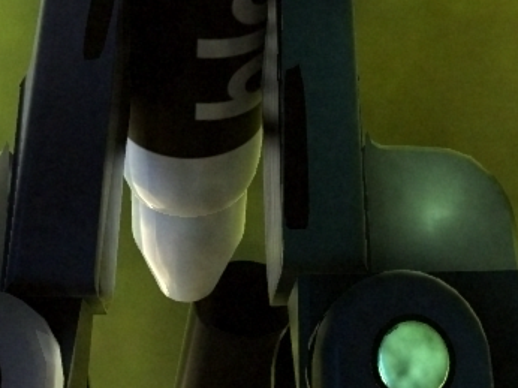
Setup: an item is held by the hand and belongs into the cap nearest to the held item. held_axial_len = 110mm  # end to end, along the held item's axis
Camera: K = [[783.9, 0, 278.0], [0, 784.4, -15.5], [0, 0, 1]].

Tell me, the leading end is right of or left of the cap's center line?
left
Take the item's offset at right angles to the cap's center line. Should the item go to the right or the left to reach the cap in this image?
The right
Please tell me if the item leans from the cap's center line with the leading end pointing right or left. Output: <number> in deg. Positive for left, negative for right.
-2
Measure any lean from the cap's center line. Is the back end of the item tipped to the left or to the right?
left
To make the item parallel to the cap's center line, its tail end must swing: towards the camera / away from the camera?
away
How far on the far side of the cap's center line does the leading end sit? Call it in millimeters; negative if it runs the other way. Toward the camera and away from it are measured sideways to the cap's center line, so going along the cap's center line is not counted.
-2.8
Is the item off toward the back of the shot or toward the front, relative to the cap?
Toward the front
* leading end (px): (187, 277)
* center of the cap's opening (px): (246, 297)
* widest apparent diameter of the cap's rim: 103 px
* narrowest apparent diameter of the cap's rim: 75 px
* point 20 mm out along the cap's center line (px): (261, 179)
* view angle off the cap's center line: 47°
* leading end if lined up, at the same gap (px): (250, 268)
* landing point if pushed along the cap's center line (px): (185, 307)
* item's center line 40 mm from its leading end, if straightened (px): (212, 5)
